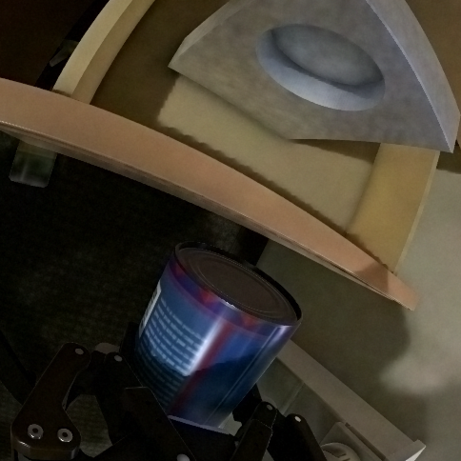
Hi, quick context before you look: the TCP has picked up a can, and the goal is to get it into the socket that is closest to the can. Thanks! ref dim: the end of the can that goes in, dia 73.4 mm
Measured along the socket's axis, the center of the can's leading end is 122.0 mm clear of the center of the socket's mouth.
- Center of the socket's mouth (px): [319, 71]
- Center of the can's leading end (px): [242, 277]
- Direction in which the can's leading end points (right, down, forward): [0.47, -0.81, -0.36]
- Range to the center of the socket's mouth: 17.4 cm
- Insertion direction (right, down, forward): [0.39, -0.89, -0.21]
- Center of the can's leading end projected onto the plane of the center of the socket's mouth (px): [329, 77]

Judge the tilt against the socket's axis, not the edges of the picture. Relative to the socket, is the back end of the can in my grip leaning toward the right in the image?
No

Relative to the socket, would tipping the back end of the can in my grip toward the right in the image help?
Yes

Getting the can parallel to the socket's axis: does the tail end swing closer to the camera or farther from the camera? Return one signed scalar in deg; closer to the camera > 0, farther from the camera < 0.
8.9

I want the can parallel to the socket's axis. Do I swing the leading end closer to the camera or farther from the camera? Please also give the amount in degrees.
Farther, 8.9°
